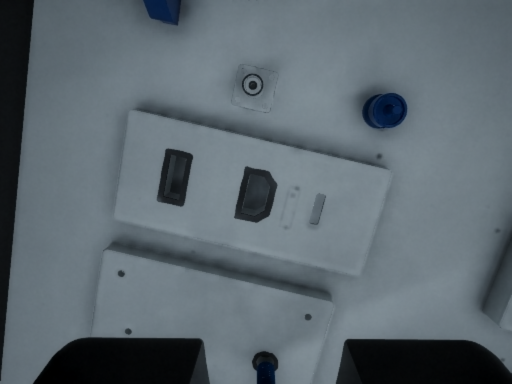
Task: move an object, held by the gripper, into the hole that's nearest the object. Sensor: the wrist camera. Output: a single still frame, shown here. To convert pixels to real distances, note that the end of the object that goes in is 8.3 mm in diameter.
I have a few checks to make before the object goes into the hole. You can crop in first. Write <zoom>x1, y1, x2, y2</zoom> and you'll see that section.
<zoom>200, 284, 300, 384</zoom>
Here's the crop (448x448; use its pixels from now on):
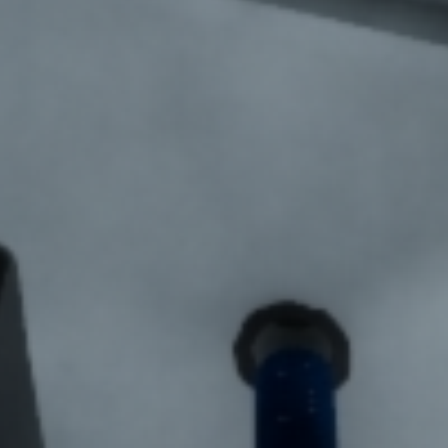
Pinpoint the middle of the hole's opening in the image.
[292, 354]
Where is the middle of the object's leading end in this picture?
[293, 378]
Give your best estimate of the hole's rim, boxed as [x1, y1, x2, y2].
[251, 318, 332, 389]
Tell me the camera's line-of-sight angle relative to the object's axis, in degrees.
37
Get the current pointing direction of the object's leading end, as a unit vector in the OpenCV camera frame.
[0.02, -0.18, 0.98]
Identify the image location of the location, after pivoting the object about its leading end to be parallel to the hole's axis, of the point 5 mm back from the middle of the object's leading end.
[293, 412]
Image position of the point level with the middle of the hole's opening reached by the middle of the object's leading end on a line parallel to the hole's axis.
[294, 338]
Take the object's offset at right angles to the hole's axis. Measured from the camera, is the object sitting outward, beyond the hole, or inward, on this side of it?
Inward
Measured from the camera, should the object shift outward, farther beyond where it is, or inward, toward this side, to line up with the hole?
Outward
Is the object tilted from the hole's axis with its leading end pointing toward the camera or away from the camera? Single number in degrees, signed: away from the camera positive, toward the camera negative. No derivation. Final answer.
1
